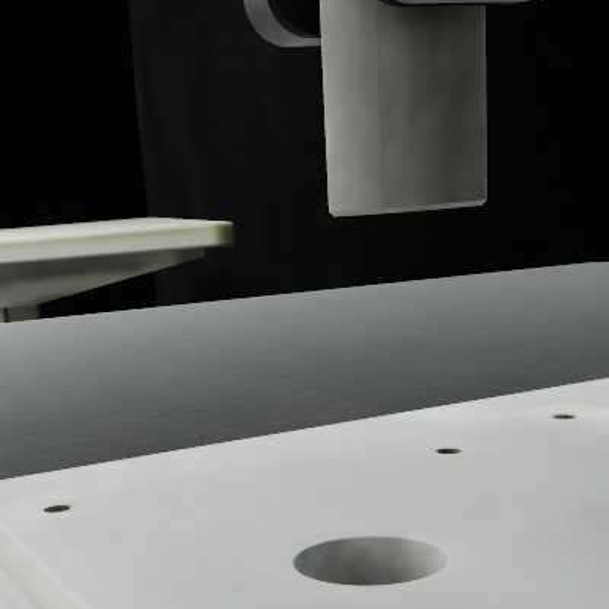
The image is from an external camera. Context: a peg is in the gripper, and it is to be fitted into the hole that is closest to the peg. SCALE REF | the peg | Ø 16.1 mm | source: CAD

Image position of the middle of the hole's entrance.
(370, 558)

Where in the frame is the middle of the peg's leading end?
(407, 210)

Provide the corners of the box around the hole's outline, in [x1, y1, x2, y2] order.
[294, 535, 448, 584]

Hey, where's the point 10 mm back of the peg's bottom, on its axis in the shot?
(404, 109)

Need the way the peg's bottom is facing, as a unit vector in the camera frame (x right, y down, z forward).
[0.08, 0.97, 0.25]

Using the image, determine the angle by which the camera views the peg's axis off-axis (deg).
89.1°

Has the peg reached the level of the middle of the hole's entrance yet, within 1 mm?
No

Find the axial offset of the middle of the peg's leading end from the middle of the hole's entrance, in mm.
37.9 mm

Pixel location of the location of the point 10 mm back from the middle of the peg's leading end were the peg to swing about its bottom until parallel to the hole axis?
(404, 109)

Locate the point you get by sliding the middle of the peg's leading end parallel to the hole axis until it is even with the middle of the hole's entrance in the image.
(416, 558)

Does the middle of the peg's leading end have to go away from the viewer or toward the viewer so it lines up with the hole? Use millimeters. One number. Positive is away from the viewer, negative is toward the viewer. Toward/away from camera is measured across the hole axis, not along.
0.2

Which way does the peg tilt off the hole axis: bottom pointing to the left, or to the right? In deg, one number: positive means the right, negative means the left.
0.0
